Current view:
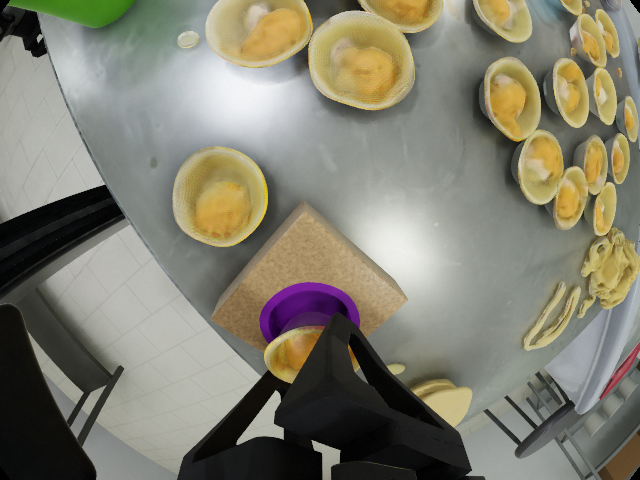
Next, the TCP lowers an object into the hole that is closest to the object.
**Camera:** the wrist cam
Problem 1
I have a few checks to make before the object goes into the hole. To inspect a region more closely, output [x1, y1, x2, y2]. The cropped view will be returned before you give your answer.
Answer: [220, 250, 360, 390]
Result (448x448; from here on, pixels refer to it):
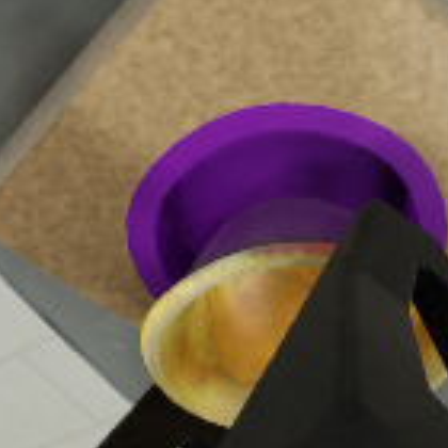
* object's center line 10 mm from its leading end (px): [297, 297]
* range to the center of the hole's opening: 16.1 cm

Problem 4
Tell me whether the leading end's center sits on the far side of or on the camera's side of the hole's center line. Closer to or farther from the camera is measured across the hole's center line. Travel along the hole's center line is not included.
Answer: far side

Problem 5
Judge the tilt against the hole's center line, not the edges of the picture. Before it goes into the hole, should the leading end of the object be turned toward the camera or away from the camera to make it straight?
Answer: away
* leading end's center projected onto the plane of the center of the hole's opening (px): [293, 248]
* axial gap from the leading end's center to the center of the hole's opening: 2.8 mm
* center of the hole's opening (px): [289, 243]
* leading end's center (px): [294, 258]
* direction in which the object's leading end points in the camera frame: [-0.09, -0.43, 0.90]
